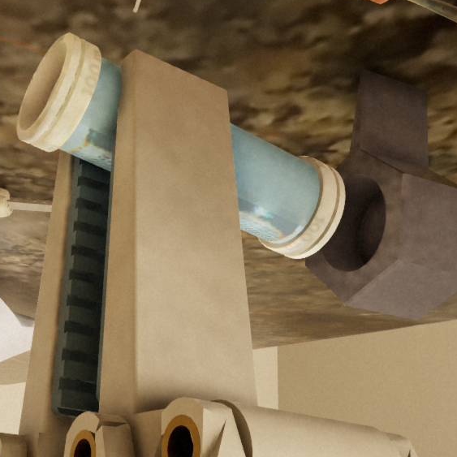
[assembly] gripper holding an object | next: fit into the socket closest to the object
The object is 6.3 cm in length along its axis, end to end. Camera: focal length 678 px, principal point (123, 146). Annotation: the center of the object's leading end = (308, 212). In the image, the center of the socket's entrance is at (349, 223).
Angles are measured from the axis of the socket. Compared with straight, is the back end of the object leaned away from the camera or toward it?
Toward the camera
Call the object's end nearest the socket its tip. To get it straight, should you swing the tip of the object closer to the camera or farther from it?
closer
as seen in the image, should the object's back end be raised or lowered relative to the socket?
it should be lowered.
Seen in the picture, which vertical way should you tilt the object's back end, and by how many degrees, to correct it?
Down, 9°
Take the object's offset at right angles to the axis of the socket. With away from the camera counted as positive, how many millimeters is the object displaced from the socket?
-7.1 mm
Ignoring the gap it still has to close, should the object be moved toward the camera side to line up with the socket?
No
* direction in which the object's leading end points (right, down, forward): [0.84, 0.39, 0.37]
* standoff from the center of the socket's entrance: 15.8 mm
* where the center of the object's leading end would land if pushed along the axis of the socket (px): (371, 228)
